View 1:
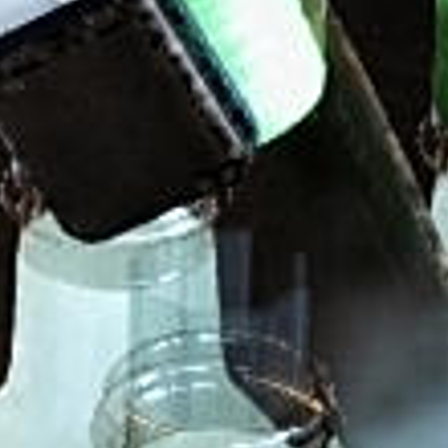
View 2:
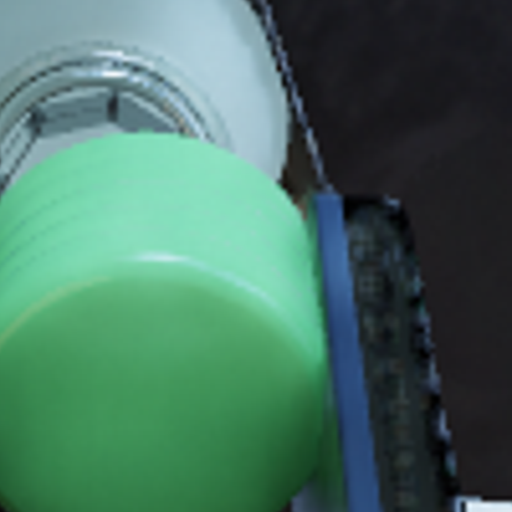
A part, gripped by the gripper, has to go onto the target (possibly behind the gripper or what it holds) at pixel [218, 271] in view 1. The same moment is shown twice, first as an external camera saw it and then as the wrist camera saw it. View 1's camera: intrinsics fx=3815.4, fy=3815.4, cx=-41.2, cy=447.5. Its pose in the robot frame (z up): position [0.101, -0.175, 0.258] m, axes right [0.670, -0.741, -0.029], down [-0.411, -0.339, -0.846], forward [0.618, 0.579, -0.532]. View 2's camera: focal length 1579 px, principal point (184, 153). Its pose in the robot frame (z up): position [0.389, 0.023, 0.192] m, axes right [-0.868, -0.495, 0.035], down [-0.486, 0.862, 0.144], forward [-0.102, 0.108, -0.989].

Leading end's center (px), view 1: (211, 118)
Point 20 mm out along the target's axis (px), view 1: (219, 104)
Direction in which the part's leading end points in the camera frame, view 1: [0.36, 0.83, 0.42]
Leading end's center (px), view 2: (144, 275)
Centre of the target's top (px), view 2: (93, 221)
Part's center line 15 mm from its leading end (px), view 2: (144, 398)
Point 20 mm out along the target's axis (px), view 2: (87, 271)
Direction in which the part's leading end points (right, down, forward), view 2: [-0.02, -0.48, 0.88]
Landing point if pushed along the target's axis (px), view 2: (142, 223)
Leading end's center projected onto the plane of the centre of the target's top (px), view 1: (209, 290)

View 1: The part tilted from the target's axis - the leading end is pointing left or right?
Right

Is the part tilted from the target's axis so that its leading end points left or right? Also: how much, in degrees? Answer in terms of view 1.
Right, 19.8°

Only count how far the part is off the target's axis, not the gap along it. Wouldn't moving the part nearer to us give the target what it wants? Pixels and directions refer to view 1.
No

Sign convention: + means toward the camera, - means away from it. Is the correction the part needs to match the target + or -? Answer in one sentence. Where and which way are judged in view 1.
The correction is -.

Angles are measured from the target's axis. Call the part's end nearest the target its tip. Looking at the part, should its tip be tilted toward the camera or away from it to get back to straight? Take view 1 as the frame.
away

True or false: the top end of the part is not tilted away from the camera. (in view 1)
False

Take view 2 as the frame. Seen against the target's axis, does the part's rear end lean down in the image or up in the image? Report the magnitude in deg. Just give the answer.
Down, 20.2°

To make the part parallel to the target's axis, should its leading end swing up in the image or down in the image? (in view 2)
Down
